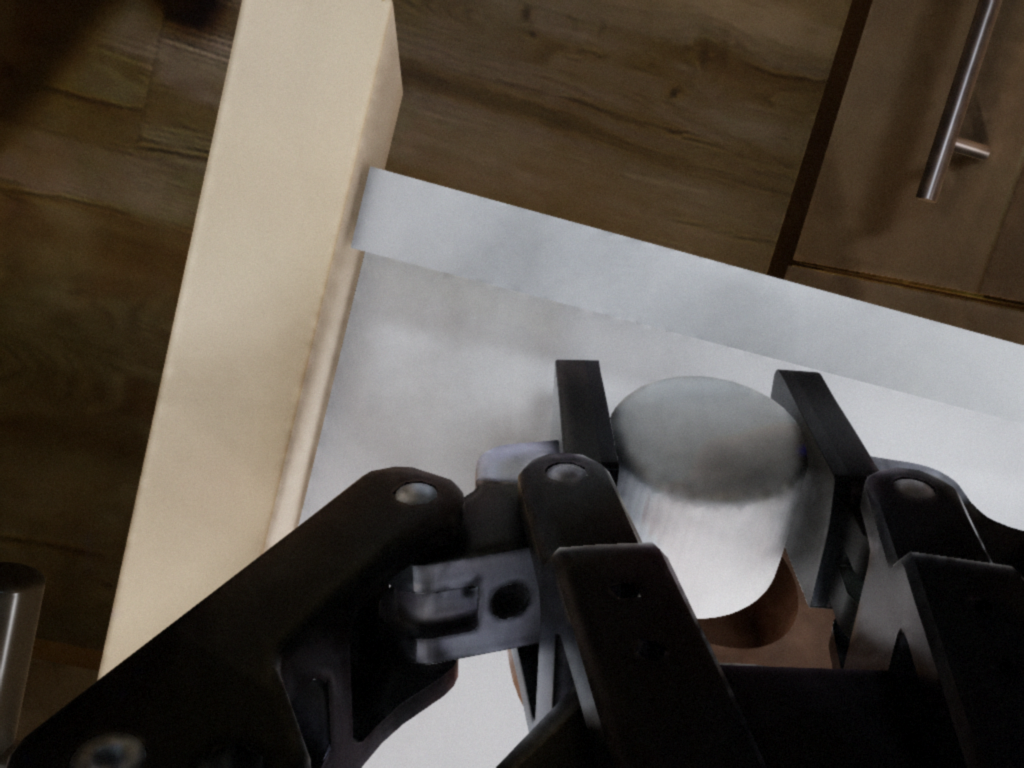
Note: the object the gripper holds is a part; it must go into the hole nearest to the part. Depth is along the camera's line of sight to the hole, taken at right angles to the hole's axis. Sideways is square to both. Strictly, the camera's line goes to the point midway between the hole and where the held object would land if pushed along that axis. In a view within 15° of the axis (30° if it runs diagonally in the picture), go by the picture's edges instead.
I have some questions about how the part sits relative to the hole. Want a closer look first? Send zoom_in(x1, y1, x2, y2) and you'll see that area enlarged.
zoom_in(490, 360, 890, 760)
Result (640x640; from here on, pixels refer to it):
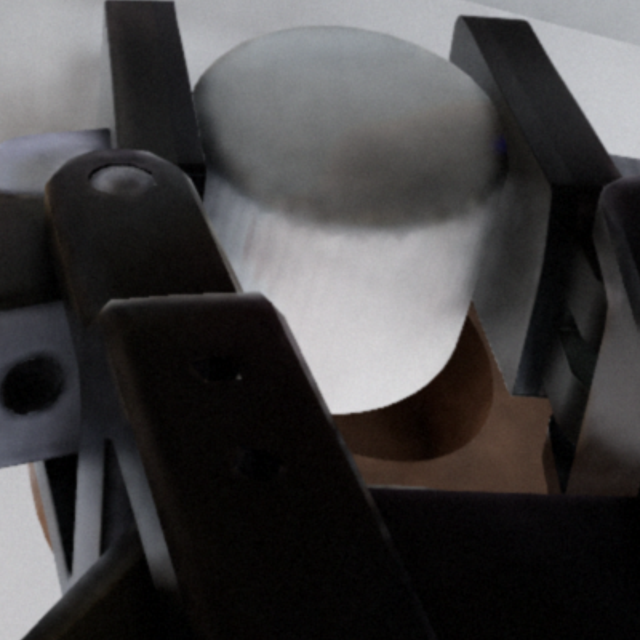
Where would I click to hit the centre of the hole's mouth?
(349, 331)
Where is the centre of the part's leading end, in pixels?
(306, 292)
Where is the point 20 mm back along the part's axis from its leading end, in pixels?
(335, 142)
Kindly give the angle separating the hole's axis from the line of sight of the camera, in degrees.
50°
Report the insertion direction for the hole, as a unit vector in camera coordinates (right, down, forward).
[-0.27, 0.77, 0.57]
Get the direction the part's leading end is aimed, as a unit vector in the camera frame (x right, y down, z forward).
[-0.03, 0.80, 0.60]
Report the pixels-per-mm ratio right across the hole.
10.0
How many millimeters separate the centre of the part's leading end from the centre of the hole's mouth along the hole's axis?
4.5 mm
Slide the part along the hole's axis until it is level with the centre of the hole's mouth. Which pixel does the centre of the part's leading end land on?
(290, 322)
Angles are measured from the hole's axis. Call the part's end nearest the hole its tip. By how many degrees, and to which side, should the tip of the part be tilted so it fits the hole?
12° to the left
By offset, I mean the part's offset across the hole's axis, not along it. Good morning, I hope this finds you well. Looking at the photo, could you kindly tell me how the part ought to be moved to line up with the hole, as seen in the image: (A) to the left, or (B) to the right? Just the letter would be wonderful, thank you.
B
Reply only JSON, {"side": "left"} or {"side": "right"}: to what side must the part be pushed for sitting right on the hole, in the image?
{"side": "right"}
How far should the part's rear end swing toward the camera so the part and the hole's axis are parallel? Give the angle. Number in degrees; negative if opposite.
-7
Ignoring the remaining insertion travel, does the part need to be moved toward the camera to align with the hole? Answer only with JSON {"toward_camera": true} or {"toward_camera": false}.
{"toward_camera": false}
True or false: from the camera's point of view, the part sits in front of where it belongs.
True
